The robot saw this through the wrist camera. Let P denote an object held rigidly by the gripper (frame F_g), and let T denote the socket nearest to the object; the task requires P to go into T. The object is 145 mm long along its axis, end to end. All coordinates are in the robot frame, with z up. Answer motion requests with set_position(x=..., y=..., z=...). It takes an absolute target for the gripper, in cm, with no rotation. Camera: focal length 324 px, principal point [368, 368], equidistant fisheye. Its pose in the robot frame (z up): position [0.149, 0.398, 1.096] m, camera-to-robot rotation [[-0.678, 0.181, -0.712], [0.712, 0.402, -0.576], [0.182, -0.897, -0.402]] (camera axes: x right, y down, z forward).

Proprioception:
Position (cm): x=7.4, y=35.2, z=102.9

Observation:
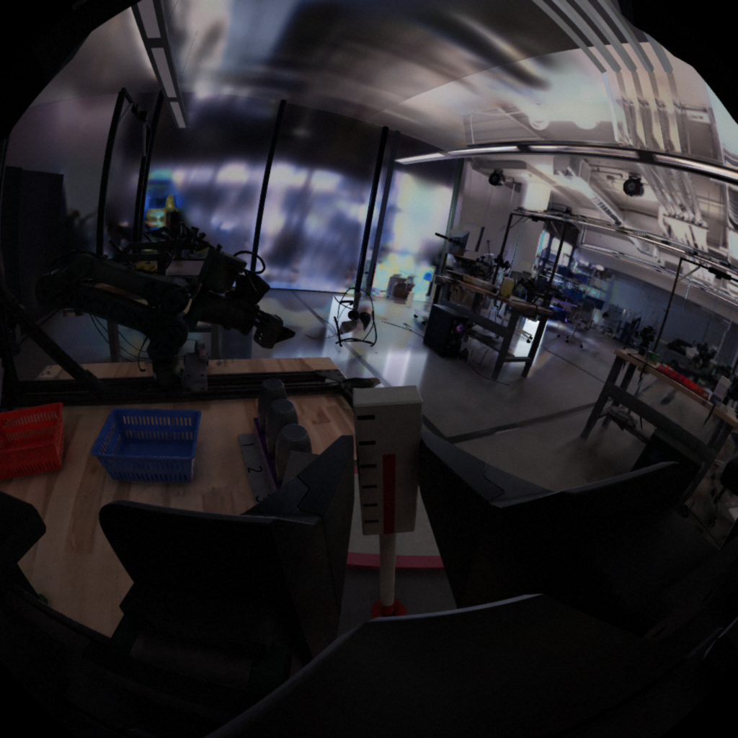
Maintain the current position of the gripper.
set_position(x=7.4, y=35.2, z=102.9)

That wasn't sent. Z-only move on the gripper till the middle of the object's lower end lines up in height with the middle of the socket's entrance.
set_position(x=7.4, y=35.2, z=102.2)
